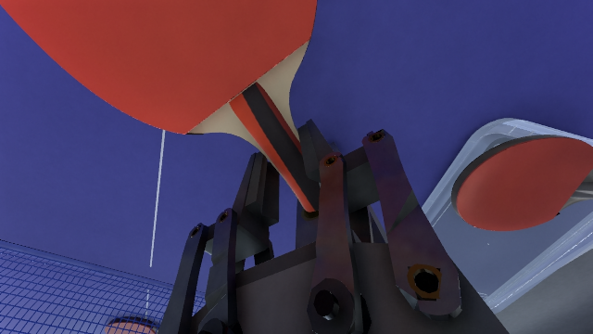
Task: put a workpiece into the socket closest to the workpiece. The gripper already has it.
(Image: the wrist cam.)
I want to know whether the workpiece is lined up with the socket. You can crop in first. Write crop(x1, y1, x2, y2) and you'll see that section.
crop(200, 50, 400, 250)
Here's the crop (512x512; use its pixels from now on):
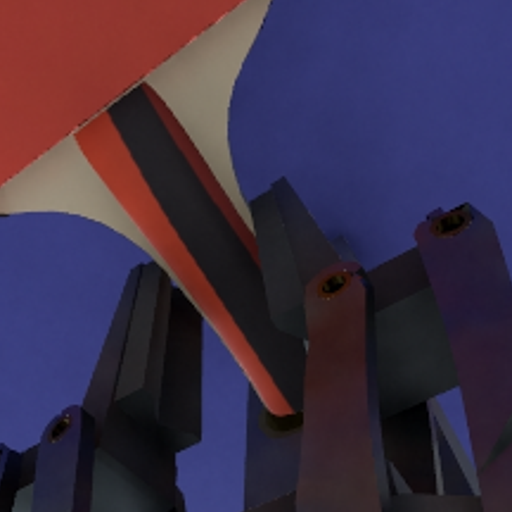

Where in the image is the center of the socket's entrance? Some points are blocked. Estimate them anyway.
(310, 395)

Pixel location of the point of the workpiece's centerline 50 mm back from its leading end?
(228, 269)

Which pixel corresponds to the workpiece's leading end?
(310, 382)

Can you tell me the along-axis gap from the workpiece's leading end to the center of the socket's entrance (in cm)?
0.5 cm

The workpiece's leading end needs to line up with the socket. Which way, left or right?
Left

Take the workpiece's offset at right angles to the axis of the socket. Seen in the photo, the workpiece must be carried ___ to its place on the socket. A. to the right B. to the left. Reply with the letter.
B

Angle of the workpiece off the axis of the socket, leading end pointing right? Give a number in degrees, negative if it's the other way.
-1

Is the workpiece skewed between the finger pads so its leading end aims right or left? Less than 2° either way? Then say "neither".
neither

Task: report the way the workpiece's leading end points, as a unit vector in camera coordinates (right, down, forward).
[0.54, 0.73, 0.41]

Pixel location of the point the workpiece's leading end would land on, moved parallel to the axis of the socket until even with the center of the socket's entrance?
(317, 391)

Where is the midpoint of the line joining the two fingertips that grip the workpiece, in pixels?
(224, 256)

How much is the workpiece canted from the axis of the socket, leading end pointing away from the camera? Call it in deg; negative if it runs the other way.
4

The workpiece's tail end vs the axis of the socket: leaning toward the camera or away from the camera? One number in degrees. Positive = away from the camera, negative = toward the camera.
-4

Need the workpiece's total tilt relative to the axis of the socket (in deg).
4°
